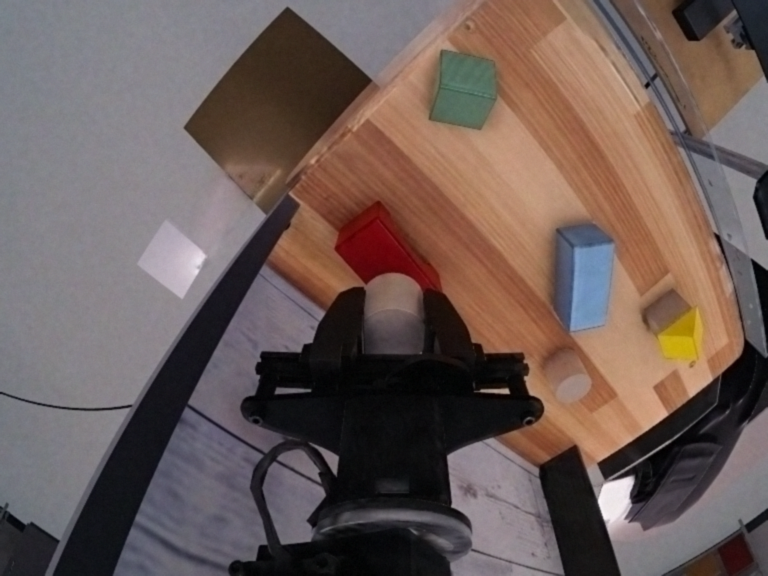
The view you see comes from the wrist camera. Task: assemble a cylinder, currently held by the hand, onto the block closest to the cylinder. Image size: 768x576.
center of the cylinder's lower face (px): (392, 299)
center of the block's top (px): (391, 275)
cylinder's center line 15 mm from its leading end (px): (392, 317)
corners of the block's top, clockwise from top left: (332, 249), (378, 216), (445, 299), (402, 326)
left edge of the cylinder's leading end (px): (362, 299)
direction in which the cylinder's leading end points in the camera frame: [0.02, -0.51, 0.86]
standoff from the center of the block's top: 27.8 mm
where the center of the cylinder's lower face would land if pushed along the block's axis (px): (392, 271)
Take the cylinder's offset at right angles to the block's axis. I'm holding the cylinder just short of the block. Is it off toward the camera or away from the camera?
It's off toward the camera.
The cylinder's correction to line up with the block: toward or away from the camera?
Away
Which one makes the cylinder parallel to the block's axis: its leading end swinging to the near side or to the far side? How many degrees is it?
1° to the far side
